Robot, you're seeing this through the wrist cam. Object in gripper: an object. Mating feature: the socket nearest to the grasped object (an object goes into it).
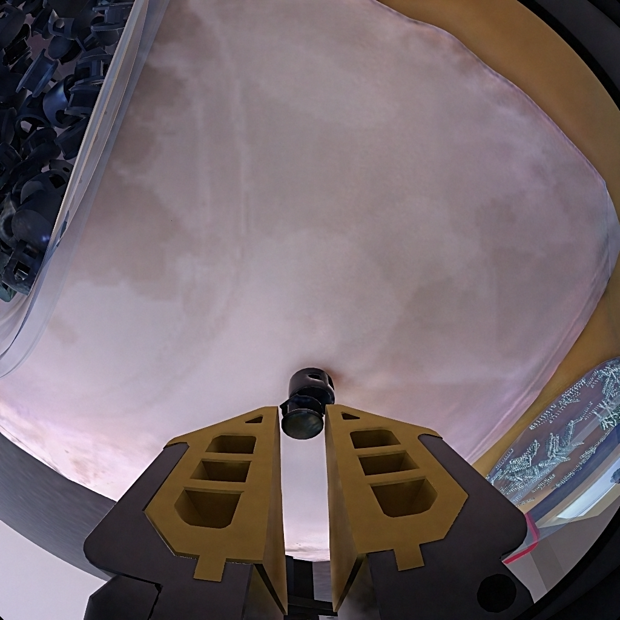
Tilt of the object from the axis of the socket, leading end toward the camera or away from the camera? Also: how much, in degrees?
Toward, 1.4°
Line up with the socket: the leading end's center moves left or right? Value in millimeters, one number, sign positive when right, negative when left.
+3.5
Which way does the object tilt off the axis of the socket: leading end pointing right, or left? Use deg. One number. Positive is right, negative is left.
-0.4
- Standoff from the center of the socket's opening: 6.3 mm
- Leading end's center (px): (301, 409)
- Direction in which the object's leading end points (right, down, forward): [-0.05, -0.42, 0.90]
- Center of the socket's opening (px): (311, 402)
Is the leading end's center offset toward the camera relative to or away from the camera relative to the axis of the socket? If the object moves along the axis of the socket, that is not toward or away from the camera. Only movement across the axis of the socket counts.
Toward
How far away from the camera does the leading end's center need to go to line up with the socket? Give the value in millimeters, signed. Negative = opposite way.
+2.4
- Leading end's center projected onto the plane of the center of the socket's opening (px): (301, 397)
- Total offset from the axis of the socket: 4.2 mm
